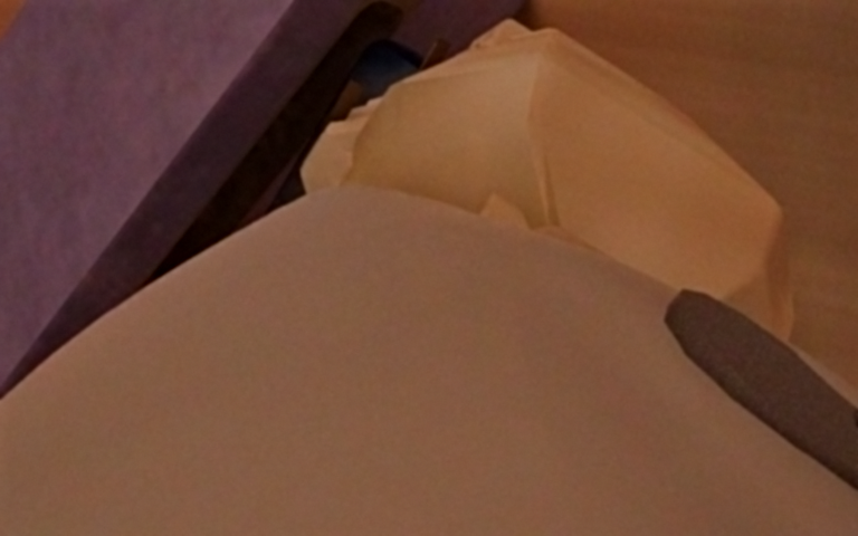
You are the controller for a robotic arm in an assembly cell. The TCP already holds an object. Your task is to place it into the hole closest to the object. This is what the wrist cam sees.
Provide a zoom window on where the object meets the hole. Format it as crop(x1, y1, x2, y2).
crop(70, 0, 580, 510)
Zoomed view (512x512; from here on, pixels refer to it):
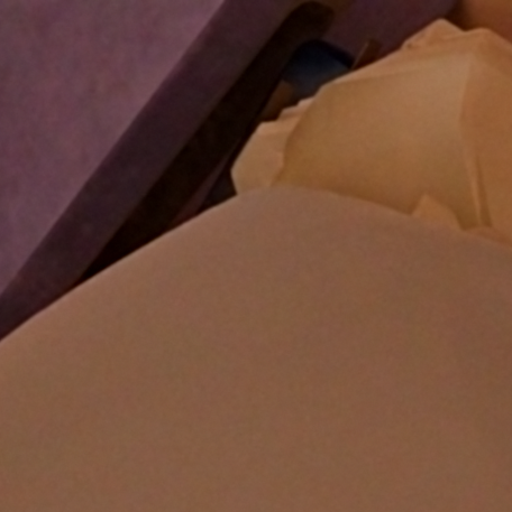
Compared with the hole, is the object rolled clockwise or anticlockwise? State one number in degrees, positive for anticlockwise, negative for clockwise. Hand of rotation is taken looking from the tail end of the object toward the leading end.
-1
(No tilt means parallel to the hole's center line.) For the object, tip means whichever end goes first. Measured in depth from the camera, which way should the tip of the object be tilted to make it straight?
Toward the camera
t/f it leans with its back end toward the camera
true
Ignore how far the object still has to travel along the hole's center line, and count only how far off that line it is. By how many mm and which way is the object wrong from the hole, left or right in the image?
2.1 mm left
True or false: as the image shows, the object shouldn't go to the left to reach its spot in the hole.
True
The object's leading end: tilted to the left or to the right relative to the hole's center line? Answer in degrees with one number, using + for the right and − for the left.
-8
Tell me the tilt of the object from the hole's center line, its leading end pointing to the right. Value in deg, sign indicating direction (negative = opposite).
-8
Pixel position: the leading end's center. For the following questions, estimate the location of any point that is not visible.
(215, 198)
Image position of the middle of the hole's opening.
(195, 164)
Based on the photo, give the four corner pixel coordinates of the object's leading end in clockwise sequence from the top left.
(298, 33), (325, 43), (146, 335), (109, 348)
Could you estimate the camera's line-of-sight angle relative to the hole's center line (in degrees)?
72 degrees
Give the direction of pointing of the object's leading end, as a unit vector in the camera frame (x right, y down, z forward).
[-0.79, -0.59, 0.18]
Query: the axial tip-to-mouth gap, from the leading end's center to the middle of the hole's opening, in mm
8.5 mm
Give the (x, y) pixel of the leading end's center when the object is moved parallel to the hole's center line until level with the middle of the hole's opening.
(187, 170)
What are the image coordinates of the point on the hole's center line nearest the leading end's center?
(223, 192)
